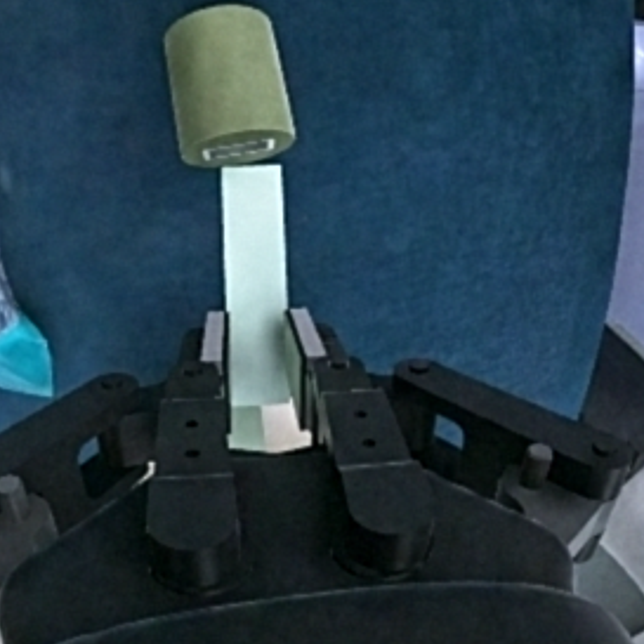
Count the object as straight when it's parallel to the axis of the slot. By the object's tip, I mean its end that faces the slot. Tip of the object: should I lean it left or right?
Left.
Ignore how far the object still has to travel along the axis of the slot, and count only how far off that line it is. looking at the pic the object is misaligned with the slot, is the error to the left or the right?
to the right
